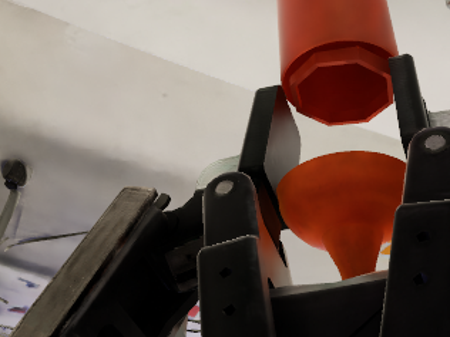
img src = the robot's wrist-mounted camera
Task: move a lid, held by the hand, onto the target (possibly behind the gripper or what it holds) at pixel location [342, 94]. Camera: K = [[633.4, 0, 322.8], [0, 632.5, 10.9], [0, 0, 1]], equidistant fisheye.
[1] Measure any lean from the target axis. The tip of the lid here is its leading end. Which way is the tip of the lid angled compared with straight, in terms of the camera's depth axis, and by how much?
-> Away from the camera, 3°
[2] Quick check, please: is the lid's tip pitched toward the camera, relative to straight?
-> No
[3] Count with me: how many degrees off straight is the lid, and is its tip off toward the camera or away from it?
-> 3 degrees, away from the camera.
